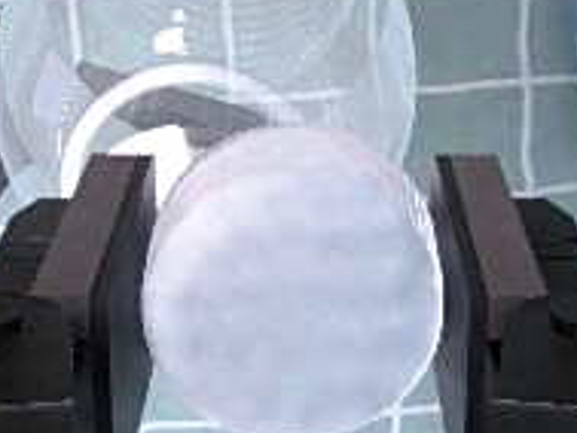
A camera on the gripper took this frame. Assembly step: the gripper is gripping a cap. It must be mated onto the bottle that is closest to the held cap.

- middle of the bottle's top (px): [186, 238]
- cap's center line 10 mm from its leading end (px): [293, 297]
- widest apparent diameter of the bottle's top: 243 px
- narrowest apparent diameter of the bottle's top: 220 px
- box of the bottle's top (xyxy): [64, 125, 307, 346]
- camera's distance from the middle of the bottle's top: 16.3 cm
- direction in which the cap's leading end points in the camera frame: [-0.04, -0.29, 0.96]
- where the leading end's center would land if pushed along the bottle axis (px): [293, 245]

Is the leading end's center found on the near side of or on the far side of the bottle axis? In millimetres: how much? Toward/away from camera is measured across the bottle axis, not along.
0 mm

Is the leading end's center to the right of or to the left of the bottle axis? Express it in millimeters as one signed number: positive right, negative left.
+12

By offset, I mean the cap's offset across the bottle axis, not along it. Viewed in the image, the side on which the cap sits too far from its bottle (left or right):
Right
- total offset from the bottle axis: 12 mm
